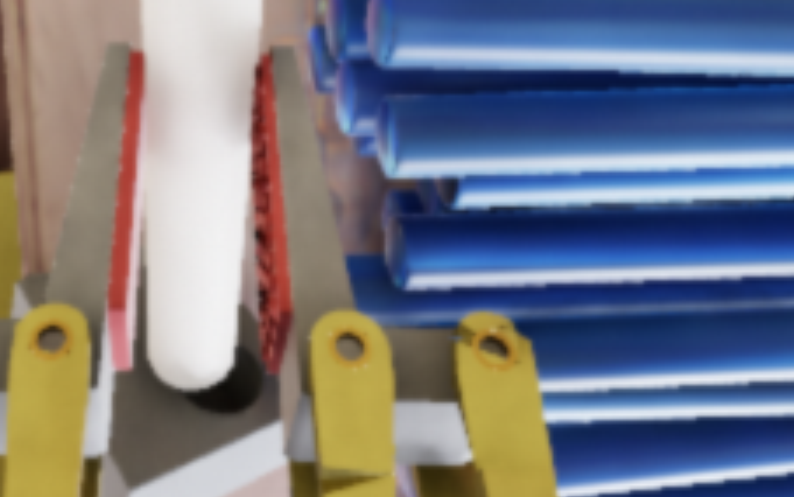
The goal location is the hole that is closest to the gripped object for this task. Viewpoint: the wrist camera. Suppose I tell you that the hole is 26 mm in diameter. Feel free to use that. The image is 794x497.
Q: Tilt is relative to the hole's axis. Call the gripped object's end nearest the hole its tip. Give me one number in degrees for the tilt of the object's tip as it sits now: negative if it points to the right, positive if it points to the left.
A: -9°
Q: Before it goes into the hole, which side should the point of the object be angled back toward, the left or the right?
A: It should be angled back toward the left.
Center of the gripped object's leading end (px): (191, 352)
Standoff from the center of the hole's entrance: 5.5 mm
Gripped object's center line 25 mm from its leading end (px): (193, 291)
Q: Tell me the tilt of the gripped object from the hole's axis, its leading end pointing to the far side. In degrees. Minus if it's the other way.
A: 8
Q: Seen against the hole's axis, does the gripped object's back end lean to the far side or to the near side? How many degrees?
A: 8 degrees to the near side
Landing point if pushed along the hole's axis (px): (187, 366)
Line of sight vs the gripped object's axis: 36 degrees
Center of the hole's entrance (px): (217, 371)
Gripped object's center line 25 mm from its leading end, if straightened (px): (210, 286)
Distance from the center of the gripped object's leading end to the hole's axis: 8.4 mm
